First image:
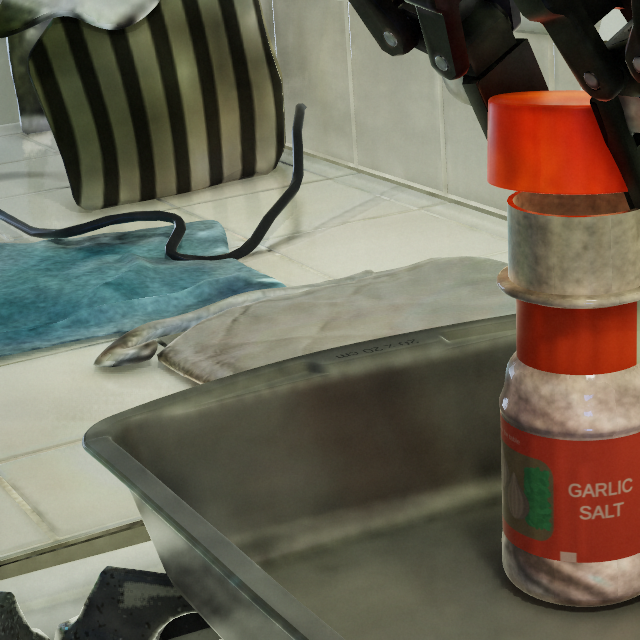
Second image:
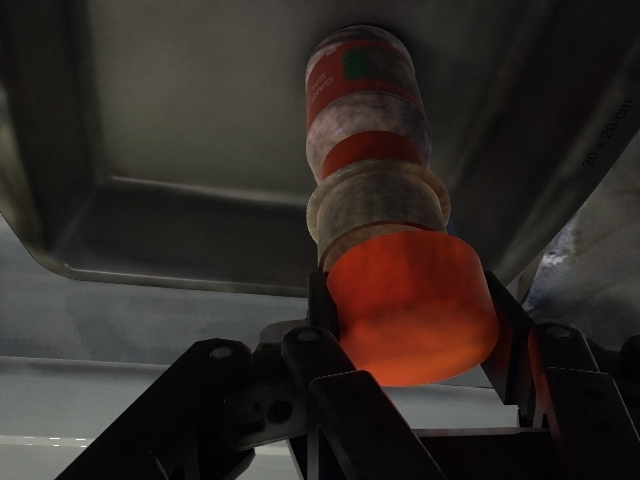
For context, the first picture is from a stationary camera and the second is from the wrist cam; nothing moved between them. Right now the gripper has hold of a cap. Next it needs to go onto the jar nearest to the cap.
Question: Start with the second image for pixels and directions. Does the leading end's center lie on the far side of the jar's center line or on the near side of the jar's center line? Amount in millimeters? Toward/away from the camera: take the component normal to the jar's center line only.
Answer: Far side, 1.5 mm
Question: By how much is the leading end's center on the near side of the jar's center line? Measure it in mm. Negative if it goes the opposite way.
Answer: -1.5
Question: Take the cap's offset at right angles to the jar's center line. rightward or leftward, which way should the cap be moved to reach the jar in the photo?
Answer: leftward
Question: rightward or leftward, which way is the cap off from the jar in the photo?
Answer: rightward
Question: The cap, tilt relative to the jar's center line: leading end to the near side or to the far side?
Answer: Near side
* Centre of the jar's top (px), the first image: (579, 197)
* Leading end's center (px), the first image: (568, 182)
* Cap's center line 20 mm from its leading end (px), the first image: (570, 106)
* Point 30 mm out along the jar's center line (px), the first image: (578, 85)
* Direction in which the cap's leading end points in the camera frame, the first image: [0.01, 0.97, 0.23]
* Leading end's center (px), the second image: (402, 279)
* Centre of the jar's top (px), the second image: (385, 269)
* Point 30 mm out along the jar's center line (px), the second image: (399, 358)
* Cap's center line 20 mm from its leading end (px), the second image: (414, 342)
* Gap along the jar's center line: 3.4 mm
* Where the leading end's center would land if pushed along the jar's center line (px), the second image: (401, 270)
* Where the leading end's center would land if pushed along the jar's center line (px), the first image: (569, 194)
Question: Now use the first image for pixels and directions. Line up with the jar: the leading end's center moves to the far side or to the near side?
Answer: Near side
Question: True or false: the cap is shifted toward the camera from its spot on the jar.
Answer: False
